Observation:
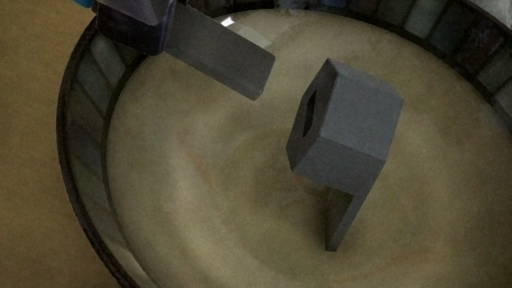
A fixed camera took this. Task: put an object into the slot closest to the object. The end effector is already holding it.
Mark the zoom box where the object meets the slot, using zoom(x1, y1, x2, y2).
zoom(100, 0, 370, 270)
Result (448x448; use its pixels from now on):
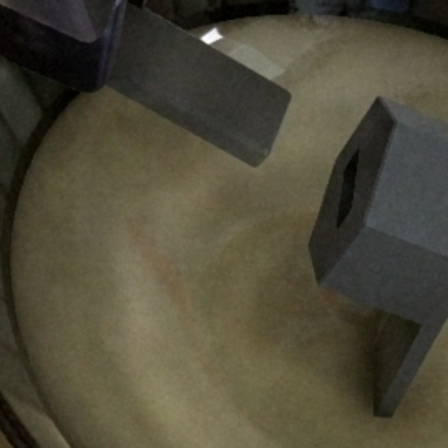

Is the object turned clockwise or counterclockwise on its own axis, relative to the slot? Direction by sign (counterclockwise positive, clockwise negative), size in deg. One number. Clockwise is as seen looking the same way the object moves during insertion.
-7.3

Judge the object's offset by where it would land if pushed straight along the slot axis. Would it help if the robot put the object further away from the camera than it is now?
Yes

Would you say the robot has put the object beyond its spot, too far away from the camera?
No

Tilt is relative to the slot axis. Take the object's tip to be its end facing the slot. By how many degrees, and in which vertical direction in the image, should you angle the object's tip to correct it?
7.7° up
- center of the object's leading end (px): [276, 131]
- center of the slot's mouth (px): [347, 188]
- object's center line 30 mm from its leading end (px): [146, 57]
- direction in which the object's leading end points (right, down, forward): [0.86, 0.47, 0.20]
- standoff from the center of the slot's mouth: 20 mm
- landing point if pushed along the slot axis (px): [363, 166]
